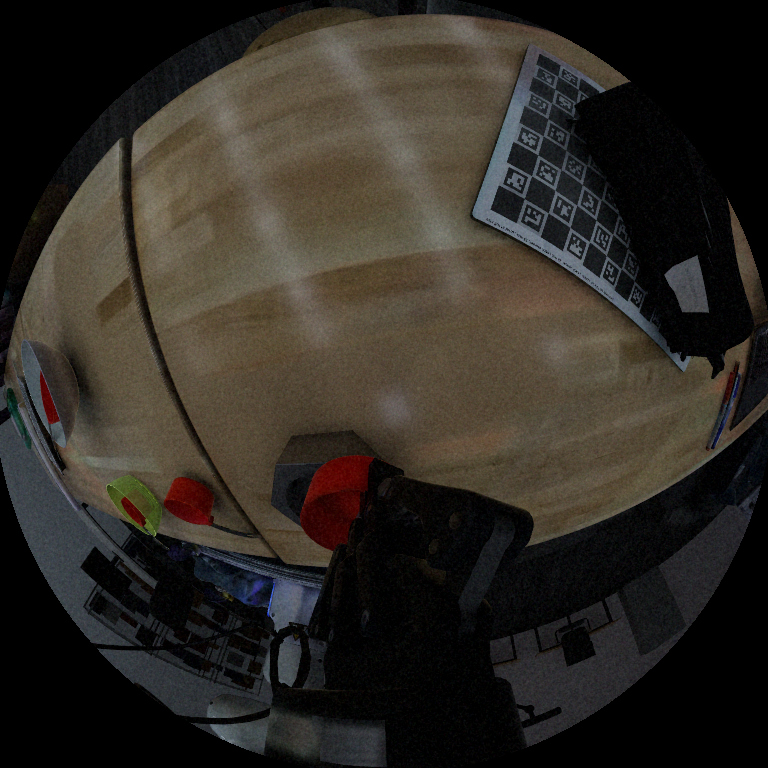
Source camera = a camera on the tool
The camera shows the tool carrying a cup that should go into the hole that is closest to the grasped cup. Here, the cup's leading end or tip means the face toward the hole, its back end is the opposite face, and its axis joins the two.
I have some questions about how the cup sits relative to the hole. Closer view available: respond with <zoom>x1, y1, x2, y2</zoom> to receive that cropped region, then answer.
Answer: <zoom>250, 310, 560, 620</zoom>
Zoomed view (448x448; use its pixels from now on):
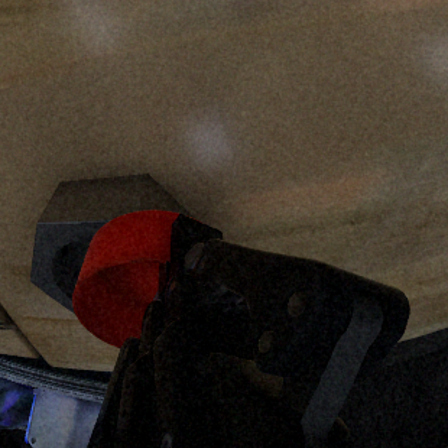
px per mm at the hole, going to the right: 1.8
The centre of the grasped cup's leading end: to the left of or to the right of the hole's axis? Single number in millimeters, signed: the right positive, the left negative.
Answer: 21.3
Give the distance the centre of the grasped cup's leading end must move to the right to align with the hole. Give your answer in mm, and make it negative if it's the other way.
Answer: -21.3
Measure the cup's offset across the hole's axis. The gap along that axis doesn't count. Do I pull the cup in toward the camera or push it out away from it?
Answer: Push it out away from the camera, 34.0 mm.
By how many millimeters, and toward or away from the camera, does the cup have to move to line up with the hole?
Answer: 34.0 mm away from the camera.
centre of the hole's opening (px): [111, 284]
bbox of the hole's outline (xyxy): [51, 239, 175, 319]
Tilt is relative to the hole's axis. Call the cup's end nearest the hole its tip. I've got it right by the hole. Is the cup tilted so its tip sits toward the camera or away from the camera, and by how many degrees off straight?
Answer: Tip away from the camera, 2°
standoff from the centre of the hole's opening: 4.2 mm
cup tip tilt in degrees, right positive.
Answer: -4
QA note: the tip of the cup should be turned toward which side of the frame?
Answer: Right
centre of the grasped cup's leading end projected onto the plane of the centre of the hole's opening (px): [158, 255]
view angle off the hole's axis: 53°
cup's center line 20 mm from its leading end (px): [156, 290]
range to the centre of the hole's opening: 23.1 cm
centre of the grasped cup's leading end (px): [157, 260]
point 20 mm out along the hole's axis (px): [104, 311]
